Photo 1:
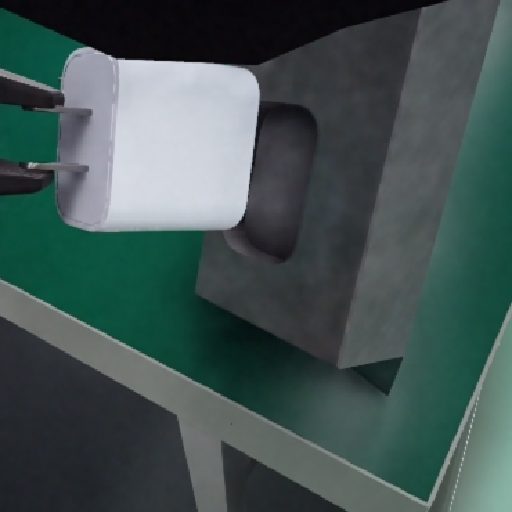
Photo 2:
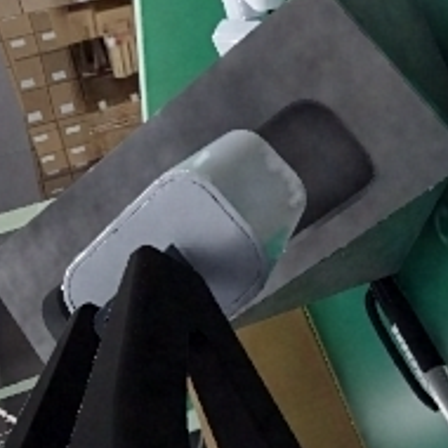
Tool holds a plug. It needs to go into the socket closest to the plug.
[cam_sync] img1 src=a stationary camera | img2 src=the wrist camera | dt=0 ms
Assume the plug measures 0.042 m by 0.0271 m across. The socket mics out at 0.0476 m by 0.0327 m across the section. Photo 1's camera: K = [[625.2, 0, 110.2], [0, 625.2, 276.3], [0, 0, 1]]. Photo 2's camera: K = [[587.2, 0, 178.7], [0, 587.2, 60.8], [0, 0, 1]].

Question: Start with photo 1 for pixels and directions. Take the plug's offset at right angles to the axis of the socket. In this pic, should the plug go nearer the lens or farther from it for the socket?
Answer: Farther

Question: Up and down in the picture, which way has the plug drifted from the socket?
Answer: Up

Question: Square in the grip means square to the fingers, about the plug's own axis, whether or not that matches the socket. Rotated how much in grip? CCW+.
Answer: +6°

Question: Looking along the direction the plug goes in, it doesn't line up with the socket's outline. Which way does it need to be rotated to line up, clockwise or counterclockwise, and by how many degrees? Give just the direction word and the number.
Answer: clockwise 5
